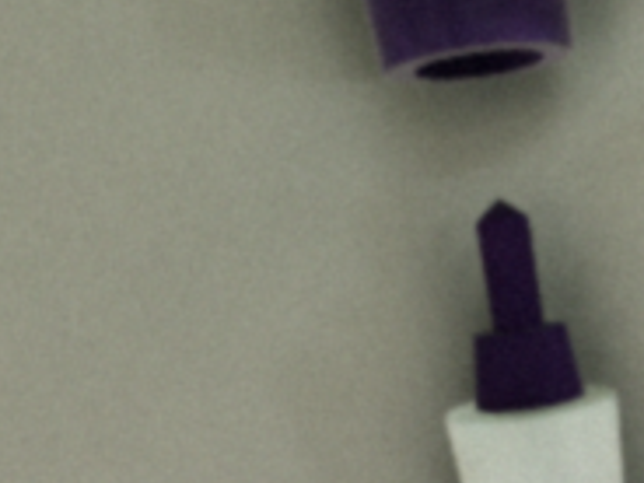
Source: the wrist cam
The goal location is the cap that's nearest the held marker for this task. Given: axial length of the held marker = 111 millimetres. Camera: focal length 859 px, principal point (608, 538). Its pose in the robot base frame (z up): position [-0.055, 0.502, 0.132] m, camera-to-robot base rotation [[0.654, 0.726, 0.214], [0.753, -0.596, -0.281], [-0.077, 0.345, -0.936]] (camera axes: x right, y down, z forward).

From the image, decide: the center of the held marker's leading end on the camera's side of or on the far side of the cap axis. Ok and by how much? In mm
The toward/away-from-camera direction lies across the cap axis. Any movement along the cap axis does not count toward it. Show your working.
Leading end at (498, 197), cap at (479, 65)
Gap along the axis ≈ 10.5 mm
Pushed straight in, it lands at (476, 70)
Its miss has a component of 5.0 px away from the camera
Scale that way ≈ 2.12 px/mm
Offset = 5.0 / 2.12 = 2.4 mm
Answer: 2.4 mm to the far side

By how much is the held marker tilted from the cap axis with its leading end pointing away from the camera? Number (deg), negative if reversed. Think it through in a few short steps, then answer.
If it were straight, the held marker would be seen about 88° from end-on
It's seen about 86° from end-on
Its rear end leans 88 - 86 = 2° towards the camera, so its leading end points away from the camera
Answer: +2

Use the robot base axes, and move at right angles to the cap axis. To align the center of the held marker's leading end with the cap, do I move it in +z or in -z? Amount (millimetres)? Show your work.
Move right ≈ 0.3 mm, along [0.53, 0.82, -0.19]
Move away from the camera ≈ -2.4 mm, along [-0.11, -0.15, -0.98]
z: 0.3 × -0.19 + -2.4 × -0.98 = 2.3 mm
Answer: 2.3 mm +z

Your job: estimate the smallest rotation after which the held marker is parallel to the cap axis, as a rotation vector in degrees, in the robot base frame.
[1, 1, 0]

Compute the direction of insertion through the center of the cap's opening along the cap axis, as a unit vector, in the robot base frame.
[-0.84, 0.55, 0.01]
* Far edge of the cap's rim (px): (481, 76)
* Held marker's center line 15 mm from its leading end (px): (524, 360)
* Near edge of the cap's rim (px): (477, 52)
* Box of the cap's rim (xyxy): [414, 49, 544, 79]
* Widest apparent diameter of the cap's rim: 131 px
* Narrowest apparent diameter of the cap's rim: 25 px
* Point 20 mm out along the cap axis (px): (520, 303)
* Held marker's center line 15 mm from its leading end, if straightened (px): (526, 359)
